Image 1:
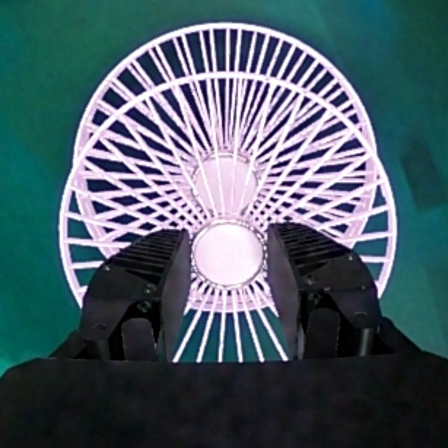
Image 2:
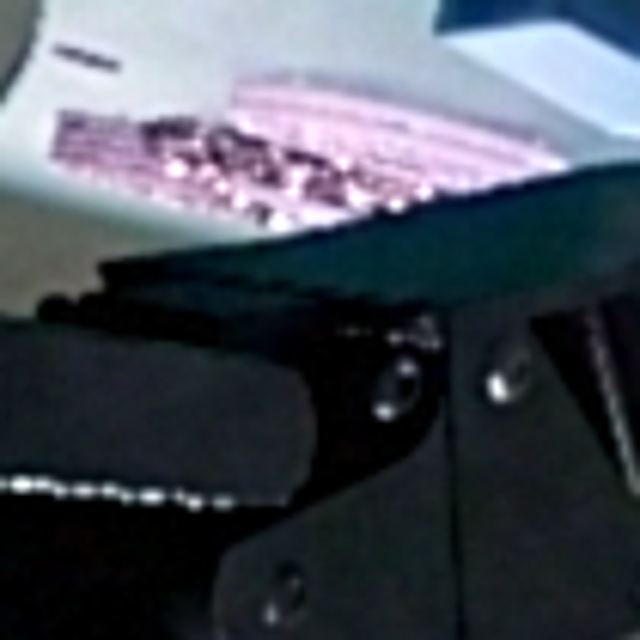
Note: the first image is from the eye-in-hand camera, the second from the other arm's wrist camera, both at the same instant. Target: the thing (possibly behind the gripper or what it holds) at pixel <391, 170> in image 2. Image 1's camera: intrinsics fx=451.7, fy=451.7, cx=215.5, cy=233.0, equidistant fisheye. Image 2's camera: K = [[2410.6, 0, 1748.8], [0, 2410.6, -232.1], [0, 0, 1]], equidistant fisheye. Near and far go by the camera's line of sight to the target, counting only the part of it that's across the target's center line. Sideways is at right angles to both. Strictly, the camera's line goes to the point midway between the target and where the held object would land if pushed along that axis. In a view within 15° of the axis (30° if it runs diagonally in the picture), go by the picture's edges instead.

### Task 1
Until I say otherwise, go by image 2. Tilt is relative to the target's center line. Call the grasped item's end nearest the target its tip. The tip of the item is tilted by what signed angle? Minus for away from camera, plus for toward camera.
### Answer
+4°
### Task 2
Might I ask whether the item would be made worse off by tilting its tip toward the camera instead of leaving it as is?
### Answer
Yes
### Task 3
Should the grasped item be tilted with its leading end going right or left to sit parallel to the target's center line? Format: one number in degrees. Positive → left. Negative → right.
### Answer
3
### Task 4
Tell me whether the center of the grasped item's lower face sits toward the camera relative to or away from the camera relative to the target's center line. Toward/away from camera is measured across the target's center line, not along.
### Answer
Toward
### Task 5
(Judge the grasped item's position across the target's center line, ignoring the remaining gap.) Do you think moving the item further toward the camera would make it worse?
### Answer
Yes
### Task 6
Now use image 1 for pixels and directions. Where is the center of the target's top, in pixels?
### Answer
[225, 186]
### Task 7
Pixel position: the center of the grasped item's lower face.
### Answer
[228, 244]
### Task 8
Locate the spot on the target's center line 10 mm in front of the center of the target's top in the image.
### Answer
[226, 194]
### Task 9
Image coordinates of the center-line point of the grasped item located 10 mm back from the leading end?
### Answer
[228, 253]
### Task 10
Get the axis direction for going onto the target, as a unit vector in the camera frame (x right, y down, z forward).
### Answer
[0.01, -0.43, 0.90]
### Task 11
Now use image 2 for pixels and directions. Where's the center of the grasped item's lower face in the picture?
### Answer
[408, 221]
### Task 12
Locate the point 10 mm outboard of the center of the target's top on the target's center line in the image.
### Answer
[386, 195]
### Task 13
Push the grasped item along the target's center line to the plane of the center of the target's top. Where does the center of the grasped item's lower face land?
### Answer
[417, 173]
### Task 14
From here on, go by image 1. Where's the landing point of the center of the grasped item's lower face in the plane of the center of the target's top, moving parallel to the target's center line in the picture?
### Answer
[227, 225]
